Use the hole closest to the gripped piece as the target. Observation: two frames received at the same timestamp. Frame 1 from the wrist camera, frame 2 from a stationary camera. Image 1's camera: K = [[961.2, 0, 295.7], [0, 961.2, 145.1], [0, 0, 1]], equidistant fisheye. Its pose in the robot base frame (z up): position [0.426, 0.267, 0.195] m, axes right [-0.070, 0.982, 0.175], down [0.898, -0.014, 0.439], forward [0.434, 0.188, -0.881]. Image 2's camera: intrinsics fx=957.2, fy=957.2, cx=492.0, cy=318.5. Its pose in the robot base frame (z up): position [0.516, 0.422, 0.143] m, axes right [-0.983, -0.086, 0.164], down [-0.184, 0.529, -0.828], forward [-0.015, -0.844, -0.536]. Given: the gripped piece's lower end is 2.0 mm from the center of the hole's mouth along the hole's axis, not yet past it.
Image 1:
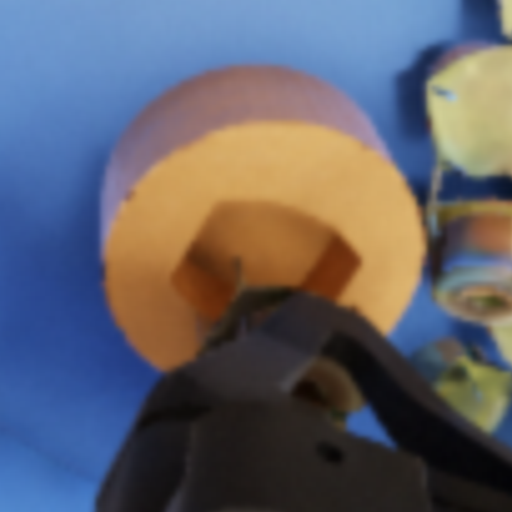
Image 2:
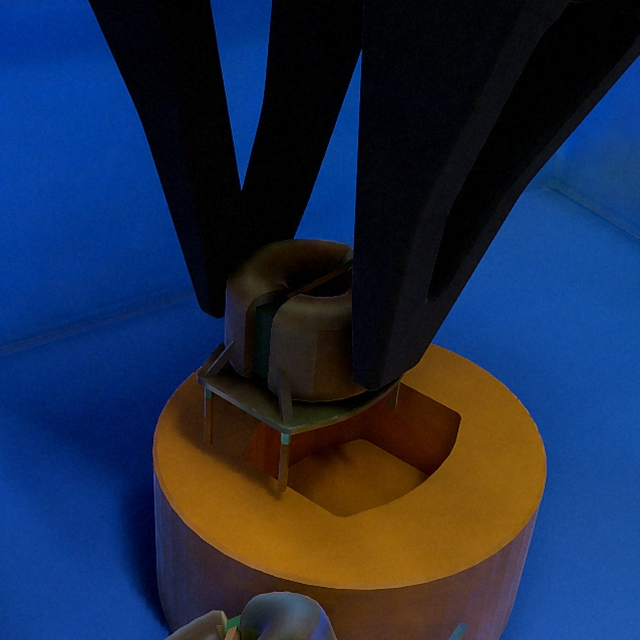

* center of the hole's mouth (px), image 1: (267, 271)
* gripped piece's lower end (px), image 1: (277, 312)
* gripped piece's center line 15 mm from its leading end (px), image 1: (288, 357)
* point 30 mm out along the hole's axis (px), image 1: (293, 365)
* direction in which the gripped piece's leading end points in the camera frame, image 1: [-0.16, -0.43, 0.89]
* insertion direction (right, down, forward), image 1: [-0.17, -0.44, 0.88]
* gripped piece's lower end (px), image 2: (304, 424)
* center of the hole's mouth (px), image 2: (357, 434)
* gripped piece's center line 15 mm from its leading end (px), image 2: (310, 351)
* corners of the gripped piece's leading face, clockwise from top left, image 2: (201, 443), (323, 367), (397, 408), (281, 493)
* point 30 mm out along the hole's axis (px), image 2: (374, 285)
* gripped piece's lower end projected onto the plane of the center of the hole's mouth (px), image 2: (303, 434)
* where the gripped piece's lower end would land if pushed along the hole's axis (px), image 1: (276, 306)
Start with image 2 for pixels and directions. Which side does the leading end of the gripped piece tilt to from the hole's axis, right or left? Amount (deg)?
1° left
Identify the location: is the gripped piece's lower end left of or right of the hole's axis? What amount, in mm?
9.0 mm left
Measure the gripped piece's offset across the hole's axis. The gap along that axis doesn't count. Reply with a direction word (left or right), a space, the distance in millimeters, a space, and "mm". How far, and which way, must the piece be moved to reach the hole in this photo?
right 9.0 mm
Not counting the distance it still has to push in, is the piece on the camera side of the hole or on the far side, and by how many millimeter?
On the camera side, 0.9 mm.
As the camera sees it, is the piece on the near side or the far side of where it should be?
the near side
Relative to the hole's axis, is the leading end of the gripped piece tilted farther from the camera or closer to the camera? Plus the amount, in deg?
1° closer
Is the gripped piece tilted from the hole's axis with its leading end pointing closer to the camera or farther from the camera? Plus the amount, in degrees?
1° closer
